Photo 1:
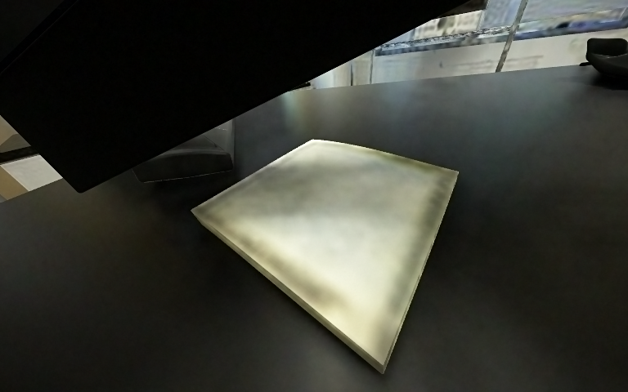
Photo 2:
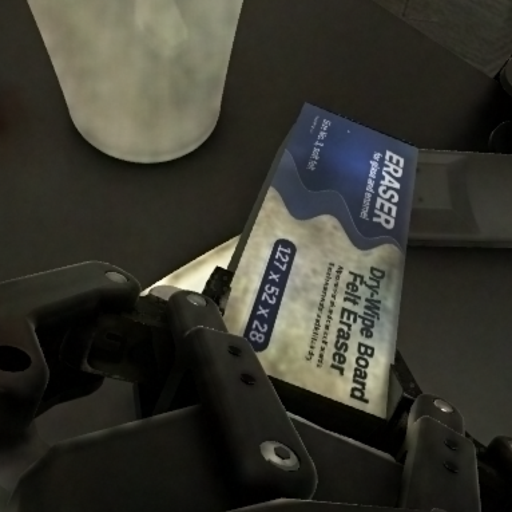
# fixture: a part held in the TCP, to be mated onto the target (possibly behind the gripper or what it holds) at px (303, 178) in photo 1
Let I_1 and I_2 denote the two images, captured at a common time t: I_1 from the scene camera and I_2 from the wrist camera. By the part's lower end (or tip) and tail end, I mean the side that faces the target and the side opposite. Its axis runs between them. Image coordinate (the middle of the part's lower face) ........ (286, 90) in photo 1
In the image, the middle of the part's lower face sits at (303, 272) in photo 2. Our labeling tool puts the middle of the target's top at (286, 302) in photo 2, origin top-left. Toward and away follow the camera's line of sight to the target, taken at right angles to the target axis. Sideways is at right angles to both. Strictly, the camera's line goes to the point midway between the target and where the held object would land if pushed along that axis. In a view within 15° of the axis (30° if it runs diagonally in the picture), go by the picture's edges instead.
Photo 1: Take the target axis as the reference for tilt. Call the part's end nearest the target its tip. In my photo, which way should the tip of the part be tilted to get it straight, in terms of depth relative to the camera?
Away from the camera

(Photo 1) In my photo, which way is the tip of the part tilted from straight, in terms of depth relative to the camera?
Toward the camera

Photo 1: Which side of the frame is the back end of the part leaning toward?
Left

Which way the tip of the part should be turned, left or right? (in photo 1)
It should be turned to the left.
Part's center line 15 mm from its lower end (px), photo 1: (261, 34)
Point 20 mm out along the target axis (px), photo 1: (295, 130)
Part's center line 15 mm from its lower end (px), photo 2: (317, 248)
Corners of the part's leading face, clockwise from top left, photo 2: (278, 148), (387, 193), (342, 465), (170, 399)
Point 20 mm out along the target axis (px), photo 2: (296, 286)
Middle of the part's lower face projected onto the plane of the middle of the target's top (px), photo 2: (287, 301)
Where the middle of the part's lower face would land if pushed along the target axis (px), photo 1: (302, 178)
